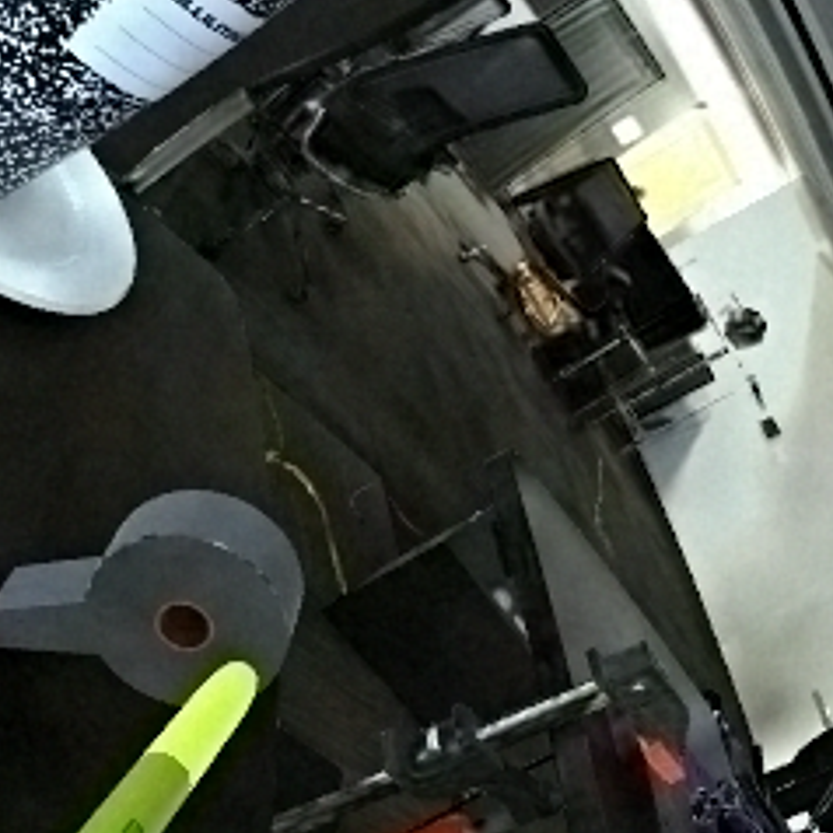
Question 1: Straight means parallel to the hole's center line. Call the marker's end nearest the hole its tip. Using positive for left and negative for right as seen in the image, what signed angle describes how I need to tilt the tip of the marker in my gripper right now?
10.1°
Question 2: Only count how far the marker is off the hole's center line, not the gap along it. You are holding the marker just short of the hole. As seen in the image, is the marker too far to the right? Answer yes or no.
Yes
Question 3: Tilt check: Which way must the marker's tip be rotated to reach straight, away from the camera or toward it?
The tip must be rotated 8.6° toward the camera.
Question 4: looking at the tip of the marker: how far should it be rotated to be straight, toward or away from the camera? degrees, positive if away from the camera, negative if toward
-8.6°
